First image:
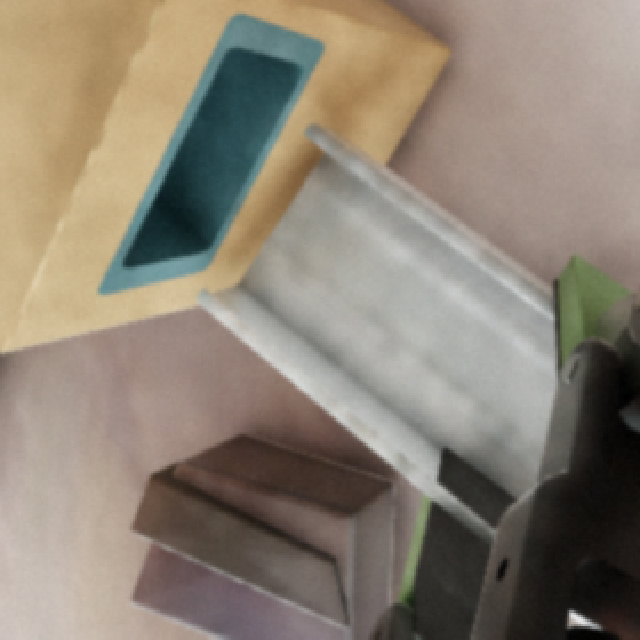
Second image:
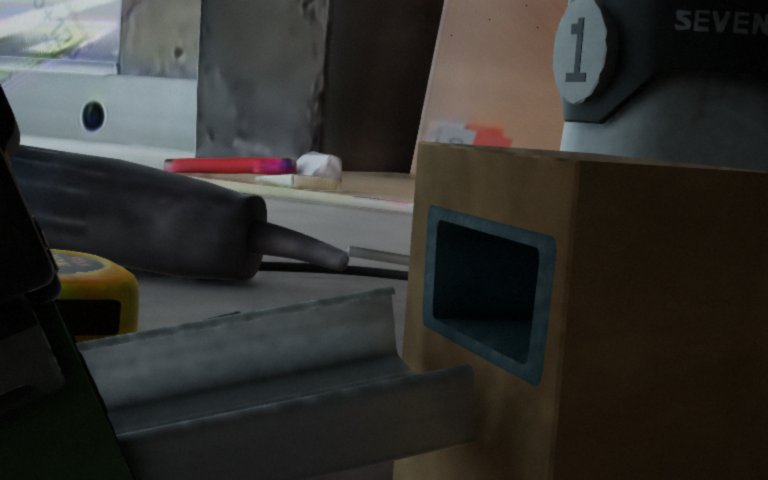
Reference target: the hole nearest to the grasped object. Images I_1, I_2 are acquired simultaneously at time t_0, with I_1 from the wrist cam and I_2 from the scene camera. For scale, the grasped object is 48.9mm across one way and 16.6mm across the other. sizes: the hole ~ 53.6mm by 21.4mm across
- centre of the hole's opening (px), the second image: (479,286)
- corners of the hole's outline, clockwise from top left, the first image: (228,46), (309,62), (207,255), (119,269)
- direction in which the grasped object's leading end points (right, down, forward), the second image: [0.95, -0.16, 0.28]
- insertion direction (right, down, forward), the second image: [0.95, 0.04, 0.30]
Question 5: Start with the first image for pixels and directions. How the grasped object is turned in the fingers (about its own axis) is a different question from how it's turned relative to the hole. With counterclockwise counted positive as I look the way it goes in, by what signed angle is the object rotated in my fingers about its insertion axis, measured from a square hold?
-11°
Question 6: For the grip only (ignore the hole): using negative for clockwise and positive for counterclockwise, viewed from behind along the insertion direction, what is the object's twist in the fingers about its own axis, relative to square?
-11°
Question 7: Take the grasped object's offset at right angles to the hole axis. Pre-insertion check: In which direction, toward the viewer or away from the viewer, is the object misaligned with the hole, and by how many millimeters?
Away from the viewer, 19.8 mm
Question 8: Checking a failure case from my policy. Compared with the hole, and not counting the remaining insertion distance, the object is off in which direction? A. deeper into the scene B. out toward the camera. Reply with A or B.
A
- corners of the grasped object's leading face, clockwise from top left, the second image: (390,284), (473,368), (477,449), (394,353)
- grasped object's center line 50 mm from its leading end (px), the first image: (439,343)
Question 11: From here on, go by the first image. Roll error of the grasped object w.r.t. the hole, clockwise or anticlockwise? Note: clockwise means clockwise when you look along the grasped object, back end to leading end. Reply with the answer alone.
clockwise
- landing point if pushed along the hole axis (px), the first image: (257,197)
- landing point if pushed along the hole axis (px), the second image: (454,360)
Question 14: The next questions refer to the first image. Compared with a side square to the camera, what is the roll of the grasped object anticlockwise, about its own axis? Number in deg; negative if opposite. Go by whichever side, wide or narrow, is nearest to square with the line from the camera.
+20
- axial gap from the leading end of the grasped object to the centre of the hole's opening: 5.2 mm
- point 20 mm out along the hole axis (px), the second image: (382,283)
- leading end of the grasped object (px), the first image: (270,211)
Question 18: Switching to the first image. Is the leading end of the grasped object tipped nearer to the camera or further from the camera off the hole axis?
nearer
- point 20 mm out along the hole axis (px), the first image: (274,221)
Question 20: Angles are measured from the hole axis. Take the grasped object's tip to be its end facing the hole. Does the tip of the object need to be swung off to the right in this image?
Yes.
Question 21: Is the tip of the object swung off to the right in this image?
No.
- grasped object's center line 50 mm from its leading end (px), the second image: (187,408)
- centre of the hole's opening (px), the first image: (216,163)
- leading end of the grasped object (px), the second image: (430,360)
